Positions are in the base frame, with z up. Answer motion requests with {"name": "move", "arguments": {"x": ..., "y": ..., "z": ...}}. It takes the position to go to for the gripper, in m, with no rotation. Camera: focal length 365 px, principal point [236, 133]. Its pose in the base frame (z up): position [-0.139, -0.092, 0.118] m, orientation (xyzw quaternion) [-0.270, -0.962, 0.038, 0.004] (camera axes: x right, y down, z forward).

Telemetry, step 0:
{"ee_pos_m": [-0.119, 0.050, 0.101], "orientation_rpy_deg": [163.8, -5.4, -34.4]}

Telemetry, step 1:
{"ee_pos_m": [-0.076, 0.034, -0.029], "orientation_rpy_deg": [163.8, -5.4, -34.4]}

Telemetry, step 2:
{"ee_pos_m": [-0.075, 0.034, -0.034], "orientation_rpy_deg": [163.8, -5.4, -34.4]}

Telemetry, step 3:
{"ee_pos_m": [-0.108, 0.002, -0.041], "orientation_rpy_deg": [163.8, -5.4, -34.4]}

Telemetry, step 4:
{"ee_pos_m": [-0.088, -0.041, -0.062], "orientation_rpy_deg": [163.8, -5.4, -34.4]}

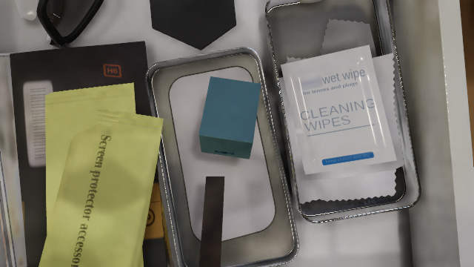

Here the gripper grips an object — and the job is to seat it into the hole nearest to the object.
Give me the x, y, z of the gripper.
[-0.088, -0.041, -0.062]
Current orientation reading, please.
[163.8, -5.4, -34.4]
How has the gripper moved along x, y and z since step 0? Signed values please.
[0.031, -0.091, -0.163]
